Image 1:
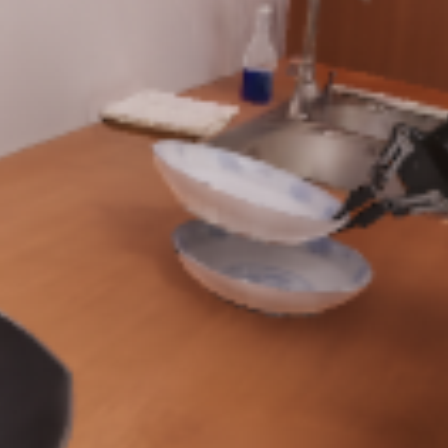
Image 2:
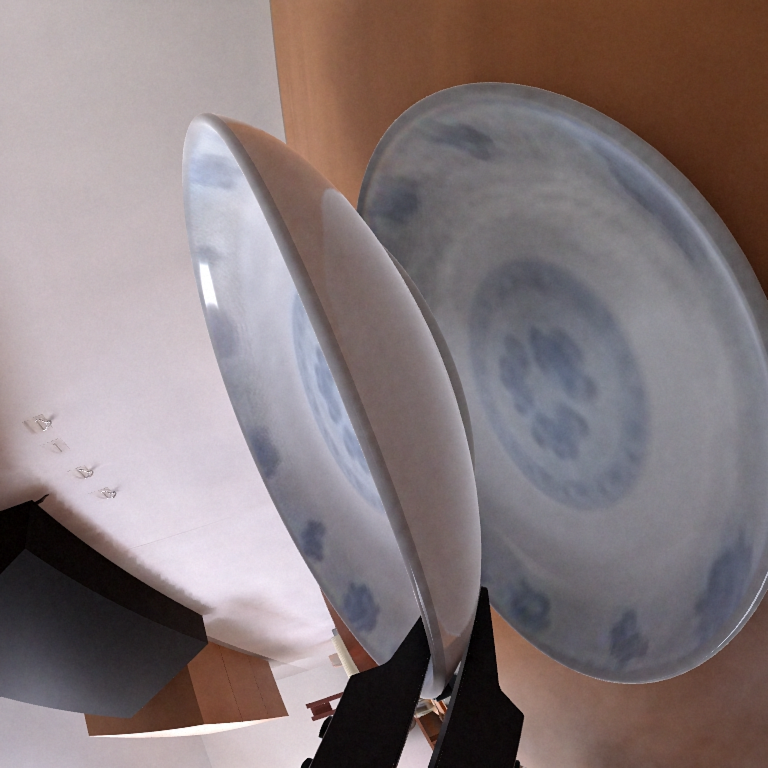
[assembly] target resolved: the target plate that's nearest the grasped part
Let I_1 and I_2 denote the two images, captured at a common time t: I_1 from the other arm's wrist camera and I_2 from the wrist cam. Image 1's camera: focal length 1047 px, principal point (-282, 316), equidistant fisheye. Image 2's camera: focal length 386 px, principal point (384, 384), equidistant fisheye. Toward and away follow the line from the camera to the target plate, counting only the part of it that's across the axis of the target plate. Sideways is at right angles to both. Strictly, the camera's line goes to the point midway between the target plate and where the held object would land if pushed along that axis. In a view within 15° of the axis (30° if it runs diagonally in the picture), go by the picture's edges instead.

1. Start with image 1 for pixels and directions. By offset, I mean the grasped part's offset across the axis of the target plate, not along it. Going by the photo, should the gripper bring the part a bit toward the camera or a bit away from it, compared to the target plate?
A bit toward the camera, 4.9 mm.
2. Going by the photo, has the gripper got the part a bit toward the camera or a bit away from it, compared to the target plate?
A bit away from the camera, 4.9 mm.
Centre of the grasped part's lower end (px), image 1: (239, 218)
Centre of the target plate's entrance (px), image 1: (272, 250)
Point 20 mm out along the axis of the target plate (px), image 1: (275, 231)
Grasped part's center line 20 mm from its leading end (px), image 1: (245, 199)
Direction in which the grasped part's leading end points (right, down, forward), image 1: [-0.15, 0.89, 0.44]
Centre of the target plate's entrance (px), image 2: (466, 426)
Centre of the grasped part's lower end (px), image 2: (358, 389)
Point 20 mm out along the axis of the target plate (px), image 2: (414, 448)
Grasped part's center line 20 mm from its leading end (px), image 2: (311, 408)
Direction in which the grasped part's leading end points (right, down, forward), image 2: [0.84, -0.34, 0.43]
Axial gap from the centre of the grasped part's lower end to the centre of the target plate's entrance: 24.3 mm
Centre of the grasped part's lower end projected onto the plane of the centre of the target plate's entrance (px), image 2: (414, 369)
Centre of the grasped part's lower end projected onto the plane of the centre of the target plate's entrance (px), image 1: (235, 242)
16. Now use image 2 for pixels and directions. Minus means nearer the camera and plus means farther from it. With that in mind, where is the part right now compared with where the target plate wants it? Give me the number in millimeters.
+27.1 mm
